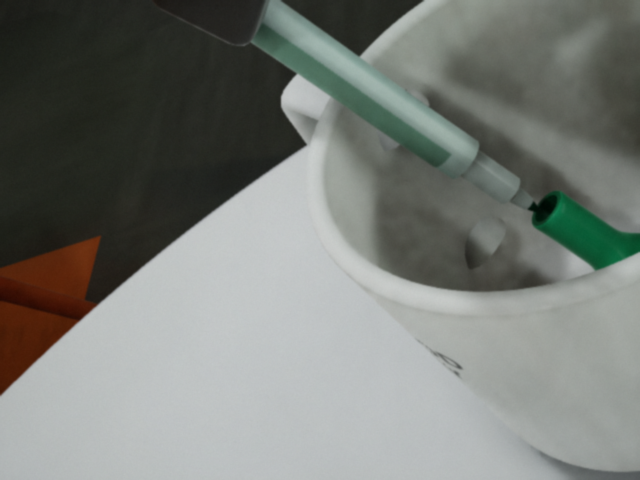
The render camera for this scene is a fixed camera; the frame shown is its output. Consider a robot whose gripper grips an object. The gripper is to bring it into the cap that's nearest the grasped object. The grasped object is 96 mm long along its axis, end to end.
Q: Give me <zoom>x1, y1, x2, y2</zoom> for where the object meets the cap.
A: <zoom>440, 100, 610, 270</zoom>
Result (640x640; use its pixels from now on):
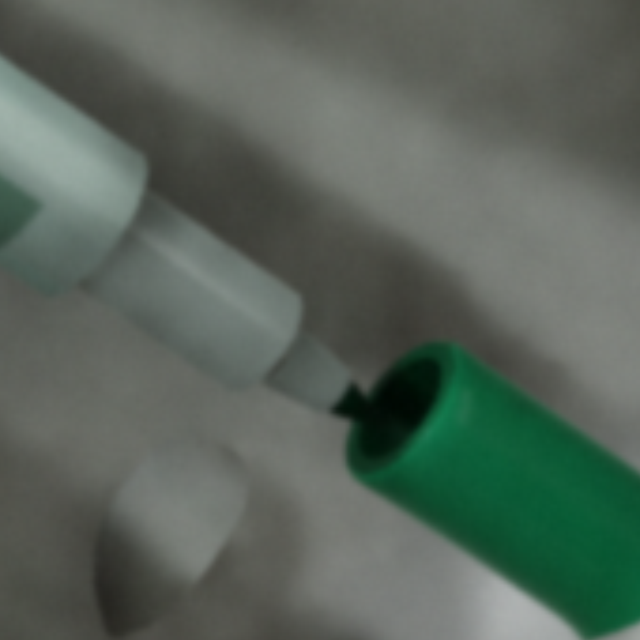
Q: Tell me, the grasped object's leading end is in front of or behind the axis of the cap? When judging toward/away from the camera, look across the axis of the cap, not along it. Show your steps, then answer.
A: Leading end at (369, 417), cap at (399, 408)
Gap along the axis ≈ 3.3 mm
Pushed straight in, it lands at (411, 445)
Its miss has a component of 31.4 px toward the viewer
Scale that way ≈ 7.57 px/mm
Offset = 31.4 / 7.57 = 4.1 mm
Final answer: In front
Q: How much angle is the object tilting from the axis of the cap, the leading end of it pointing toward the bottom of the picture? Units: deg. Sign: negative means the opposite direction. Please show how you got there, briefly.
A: Leading end at (369, 417)
20 mm back along its center line: (111, 238)
If it were straight, that would be at (109, 239)
The difference has a component of 1.2 px toward the top of the picture
At about 17.5 px/mm, that's 1.2 / 17.5 = 0.1 mm
Its tail end leans asin(0.1 / 20) = 0° that way
Final answer: 0
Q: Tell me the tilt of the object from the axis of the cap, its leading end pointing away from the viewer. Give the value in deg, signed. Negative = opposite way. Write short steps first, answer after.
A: If it were straight, the object would be seen about 64° from end-on
It's seen about 64° from end-on
Its tail end leans 64 - 64 = 0°
Final answer: 0
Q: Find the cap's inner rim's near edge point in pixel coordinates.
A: (422, 423)
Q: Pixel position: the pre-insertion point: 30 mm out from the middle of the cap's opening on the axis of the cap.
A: (14, 143)
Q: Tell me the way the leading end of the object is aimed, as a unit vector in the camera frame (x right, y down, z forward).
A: [0.82, 0.51, 0.27]
